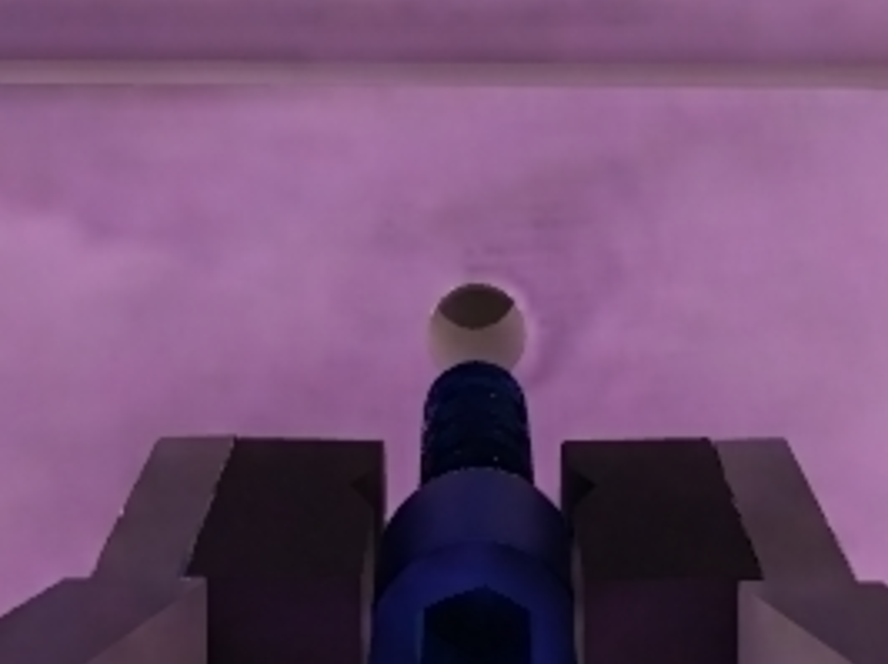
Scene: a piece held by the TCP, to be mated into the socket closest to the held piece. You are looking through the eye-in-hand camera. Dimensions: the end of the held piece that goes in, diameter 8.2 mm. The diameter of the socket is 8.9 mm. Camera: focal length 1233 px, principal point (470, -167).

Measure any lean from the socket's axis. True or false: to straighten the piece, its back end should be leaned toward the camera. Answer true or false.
true
